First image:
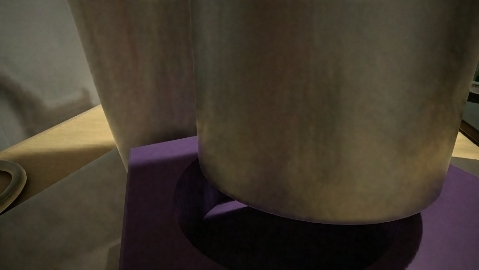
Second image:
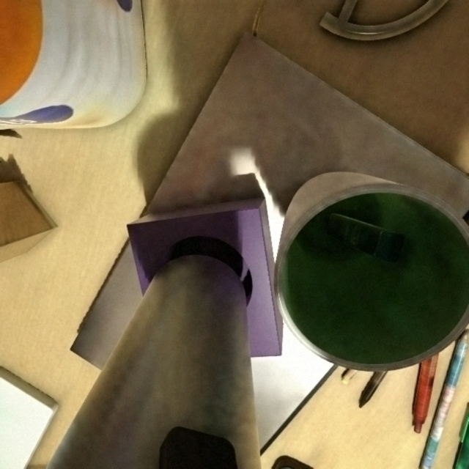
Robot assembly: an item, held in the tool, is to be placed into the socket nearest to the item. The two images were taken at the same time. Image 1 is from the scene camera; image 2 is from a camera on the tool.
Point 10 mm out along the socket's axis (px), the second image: (200, 288)

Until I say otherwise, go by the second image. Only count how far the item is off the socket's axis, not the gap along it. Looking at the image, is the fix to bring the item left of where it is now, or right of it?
The fix is to bring it right.
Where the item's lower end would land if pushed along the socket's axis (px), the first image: (304, 182)
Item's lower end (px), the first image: (306, 161)
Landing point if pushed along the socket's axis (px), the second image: (200, 293)
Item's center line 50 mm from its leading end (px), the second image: (189, 337)
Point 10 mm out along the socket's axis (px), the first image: (280, 157)
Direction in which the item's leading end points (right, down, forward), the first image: [0.00, 0.96, 0.29]

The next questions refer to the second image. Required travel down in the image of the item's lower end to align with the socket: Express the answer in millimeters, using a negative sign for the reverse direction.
-8.4
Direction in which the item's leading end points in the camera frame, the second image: [0.01, -0.32, 0.95]
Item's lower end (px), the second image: (197, 298)
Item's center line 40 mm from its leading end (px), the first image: (317, 34)

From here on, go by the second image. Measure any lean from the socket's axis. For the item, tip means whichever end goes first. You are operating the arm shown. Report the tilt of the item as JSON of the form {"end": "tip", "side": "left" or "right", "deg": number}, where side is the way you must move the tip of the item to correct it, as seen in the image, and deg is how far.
{"end": "tip", "side": "right", "deg": 9}

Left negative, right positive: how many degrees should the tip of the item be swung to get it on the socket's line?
9°
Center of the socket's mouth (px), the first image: (279, 181)

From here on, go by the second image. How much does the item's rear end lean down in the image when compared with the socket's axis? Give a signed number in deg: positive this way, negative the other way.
4

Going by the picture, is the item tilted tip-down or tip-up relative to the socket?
tip-up
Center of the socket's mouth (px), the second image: (203, 283)
